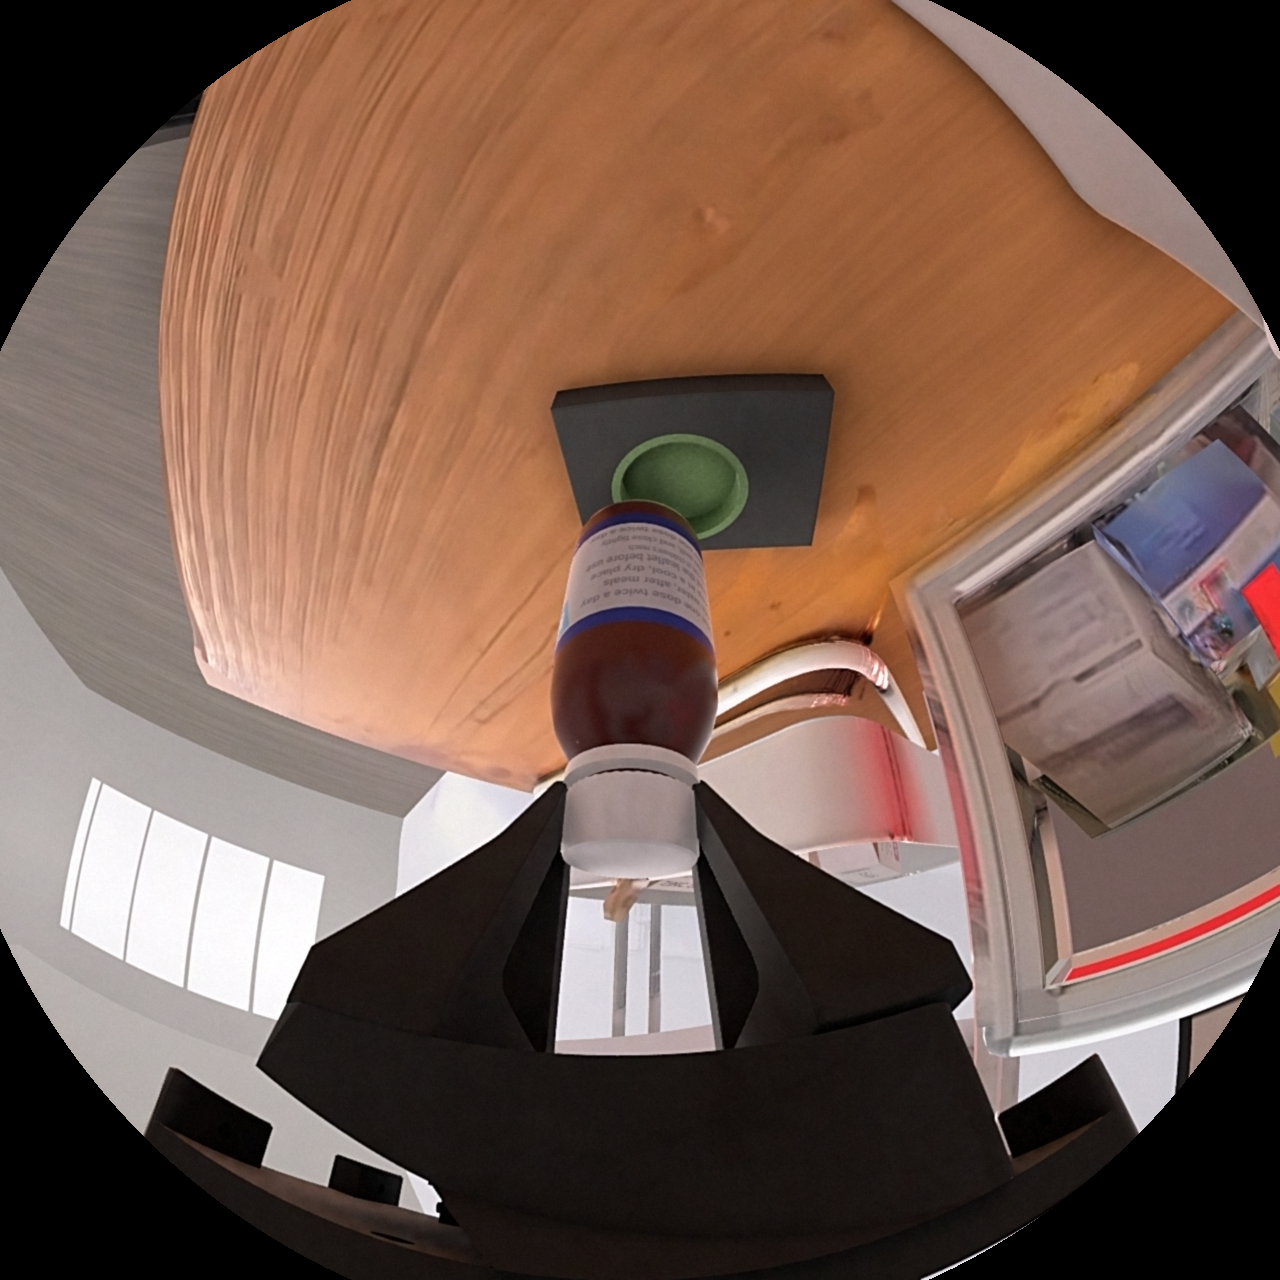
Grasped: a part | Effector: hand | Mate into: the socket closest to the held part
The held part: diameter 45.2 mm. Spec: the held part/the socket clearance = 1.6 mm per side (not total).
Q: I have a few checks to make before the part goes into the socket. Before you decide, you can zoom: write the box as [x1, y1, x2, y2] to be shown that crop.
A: [240, 330, 1010, 1100]
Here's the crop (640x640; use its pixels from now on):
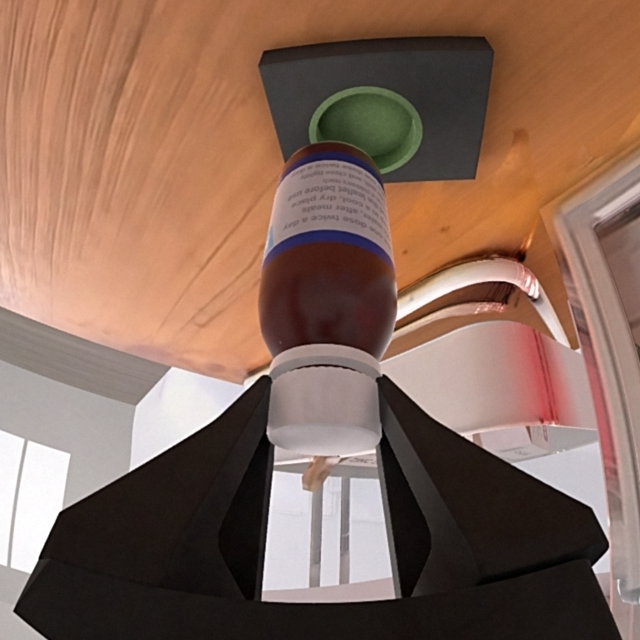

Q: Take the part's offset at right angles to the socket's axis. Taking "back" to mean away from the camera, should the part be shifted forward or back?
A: forward

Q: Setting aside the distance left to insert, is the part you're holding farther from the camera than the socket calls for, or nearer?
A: Farther

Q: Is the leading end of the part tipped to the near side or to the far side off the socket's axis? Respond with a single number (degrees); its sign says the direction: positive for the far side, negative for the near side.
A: 8

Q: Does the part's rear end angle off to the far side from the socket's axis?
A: no

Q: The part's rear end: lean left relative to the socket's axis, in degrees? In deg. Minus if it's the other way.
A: -1
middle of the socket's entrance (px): (365, 134)
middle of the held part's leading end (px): (330, 181)
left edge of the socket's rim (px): (315, 135)
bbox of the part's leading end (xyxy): [282, 138, 379, 218]
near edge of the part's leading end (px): (328, 138)
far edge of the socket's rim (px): (364, 171)
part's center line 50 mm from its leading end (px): (328, 266)
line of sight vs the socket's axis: 37°
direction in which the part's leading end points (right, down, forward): [0.01, -0.72, 0.69]
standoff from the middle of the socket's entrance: 29.8 mm
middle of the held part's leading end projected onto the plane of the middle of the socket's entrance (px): (332, 139)
